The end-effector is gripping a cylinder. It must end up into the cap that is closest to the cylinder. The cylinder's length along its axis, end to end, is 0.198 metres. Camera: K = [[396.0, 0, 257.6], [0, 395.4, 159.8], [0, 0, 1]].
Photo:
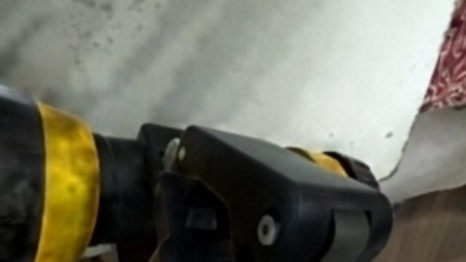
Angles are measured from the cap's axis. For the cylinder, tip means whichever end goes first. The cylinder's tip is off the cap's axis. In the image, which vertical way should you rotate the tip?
Down
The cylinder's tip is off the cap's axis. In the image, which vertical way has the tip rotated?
Up
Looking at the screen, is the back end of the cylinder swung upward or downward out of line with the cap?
downward
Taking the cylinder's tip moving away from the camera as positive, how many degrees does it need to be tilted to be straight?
-3°
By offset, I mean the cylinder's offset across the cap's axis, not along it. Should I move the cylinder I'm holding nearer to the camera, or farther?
I should move it farther.
